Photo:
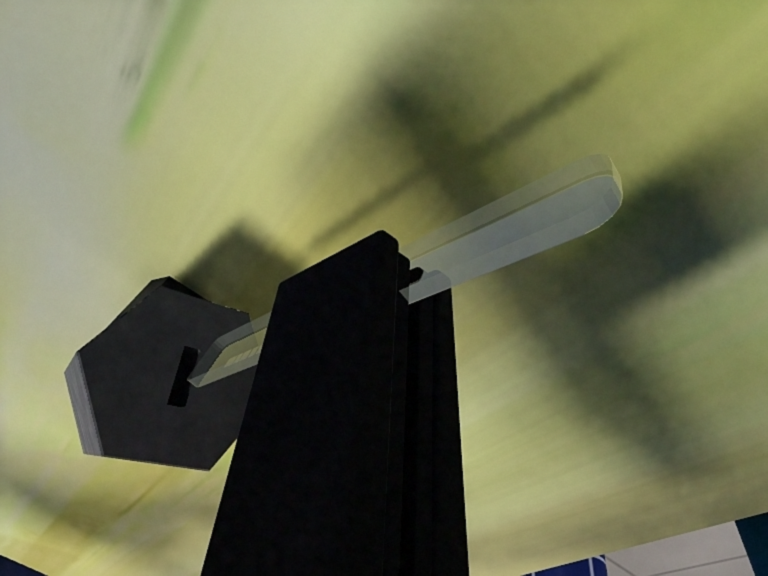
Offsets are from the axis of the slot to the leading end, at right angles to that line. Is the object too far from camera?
Yes
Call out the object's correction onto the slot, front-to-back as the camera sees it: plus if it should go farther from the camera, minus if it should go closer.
-2.8 mm
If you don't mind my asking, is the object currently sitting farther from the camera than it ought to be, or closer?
farther
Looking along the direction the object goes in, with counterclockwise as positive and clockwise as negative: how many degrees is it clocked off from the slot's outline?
-23°
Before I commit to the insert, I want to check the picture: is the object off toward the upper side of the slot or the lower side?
It's off toward the upper side in the picture.
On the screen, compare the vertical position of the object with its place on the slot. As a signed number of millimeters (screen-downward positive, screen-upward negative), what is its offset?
-0.8 mm
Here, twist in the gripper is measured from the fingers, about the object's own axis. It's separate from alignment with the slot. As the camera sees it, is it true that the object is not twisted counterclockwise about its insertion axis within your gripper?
Yes
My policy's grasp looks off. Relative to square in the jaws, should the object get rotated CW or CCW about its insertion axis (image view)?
CCW
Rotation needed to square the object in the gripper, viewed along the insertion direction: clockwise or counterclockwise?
Counterclockwise
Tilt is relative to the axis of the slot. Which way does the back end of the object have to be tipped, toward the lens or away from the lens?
Toward the lens
